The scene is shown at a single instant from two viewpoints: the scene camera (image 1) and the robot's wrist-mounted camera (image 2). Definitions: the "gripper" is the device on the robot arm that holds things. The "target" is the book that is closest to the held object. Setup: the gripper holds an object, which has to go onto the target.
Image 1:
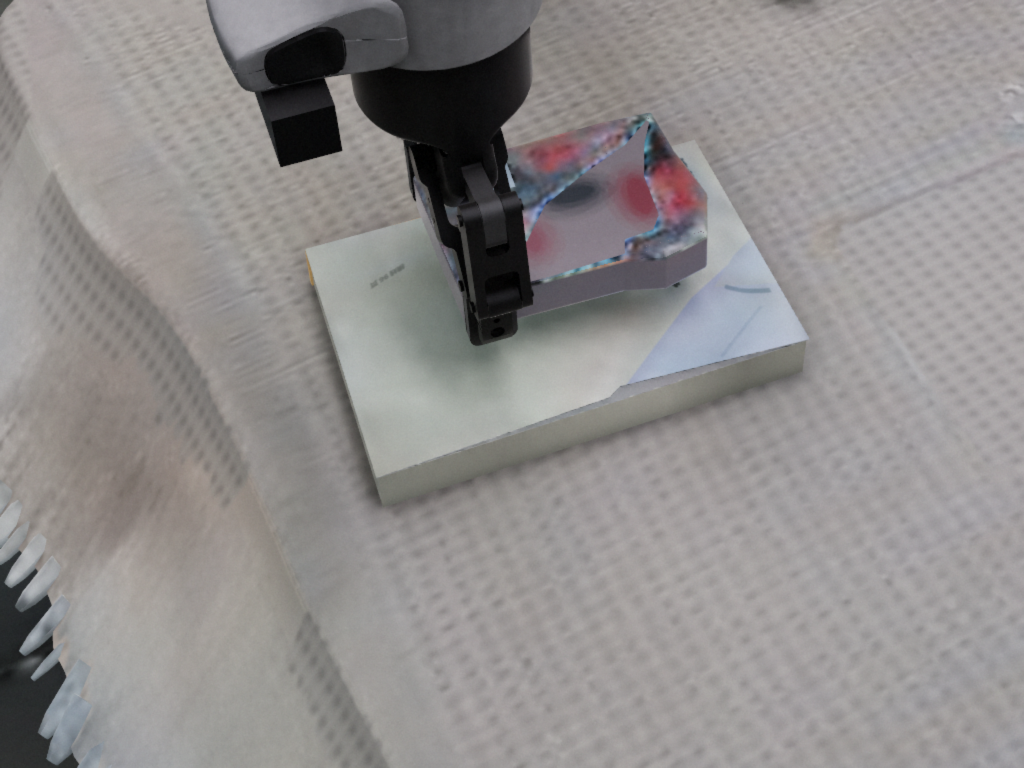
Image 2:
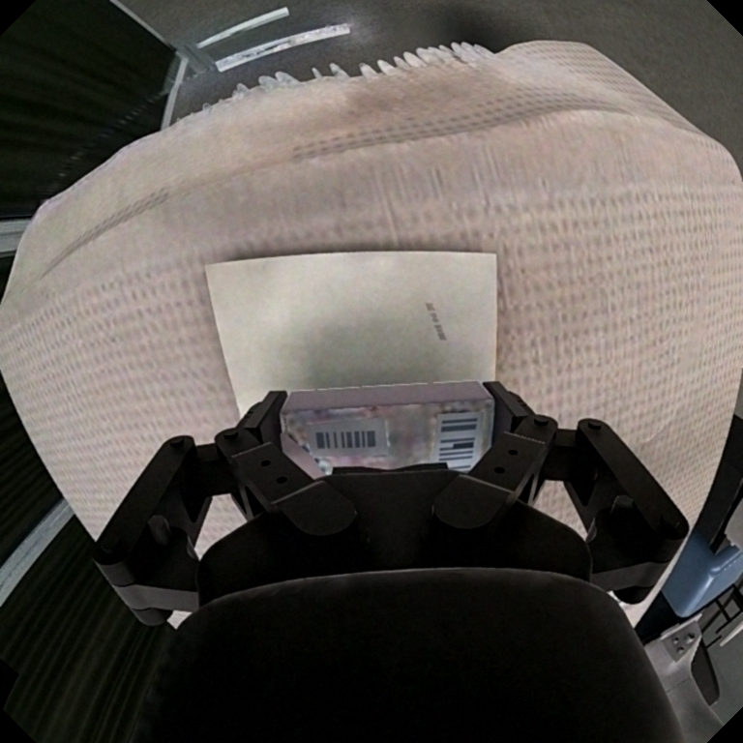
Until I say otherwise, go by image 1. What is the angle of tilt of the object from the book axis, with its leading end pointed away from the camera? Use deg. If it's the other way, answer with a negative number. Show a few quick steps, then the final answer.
Leading end at (570, 239)
20 mm back along its center line: (568, 209)
If it were straight, that would be at (569, 209)
The difference has a component of 0.4 px away from the camera
At about 1.6 px/mm, that's 0.4 / 1.6 = 0.2 mm
Its rear end leans asin(0.2 / 20) = 1° that way, so its leading end points towards the camera
Answer: -1
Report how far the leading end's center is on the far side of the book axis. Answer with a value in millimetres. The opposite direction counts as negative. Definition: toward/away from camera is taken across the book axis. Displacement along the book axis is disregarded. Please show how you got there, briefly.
Image 1: leading end at (570, 239), book at (545, 297)
Image 2: leading end at (383, 495), book at (365, 444)
Let g be the gap along the axis, d the offset away from image 1's camera, and s the offset to the right in image 1
s ≈ 12.3 mm
In image 1 it looks 26.2 mm out along the axis: 0.65 g + 0.76 d - 0.01 s = 26.2
In image 2 it looks 9.5 mm across the axis (right is positive): 0.97 d - 0.22 s = 9.5
Solving: g = 25.8 mm, d = 12.6 mm
Answer: 12.6
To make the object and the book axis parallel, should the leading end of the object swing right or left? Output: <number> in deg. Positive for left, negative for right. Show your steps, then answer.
Leading end at (570, 239)
20 mm back along its center line: (568, 209)
If it were straight, that would be at (569, 209)
The difference has a component of 1.2 px left
At about 2.2 px/mm, that's 1.2 / 2.2 = 0.5 mm
Its rear end leans asin(0.5 / 20) = 1° that way, so its leading end points right
Answer: 1
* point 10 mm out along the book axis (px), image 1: (544, 282)
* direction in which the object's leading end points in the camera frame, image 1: [0.06, 0.63, 0.78]
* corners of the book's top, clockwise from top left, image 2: (205, 266), (496, 239), (475, 553), (283, 563)
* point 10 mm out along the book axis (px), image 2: (365, 454)
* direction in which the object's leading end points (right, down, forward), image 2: [-0.02, -0.33, 0.94]
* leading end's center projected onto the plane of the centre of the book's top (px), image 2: (381, 466)
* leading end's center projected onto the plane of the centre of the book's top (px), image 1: (570, 276)
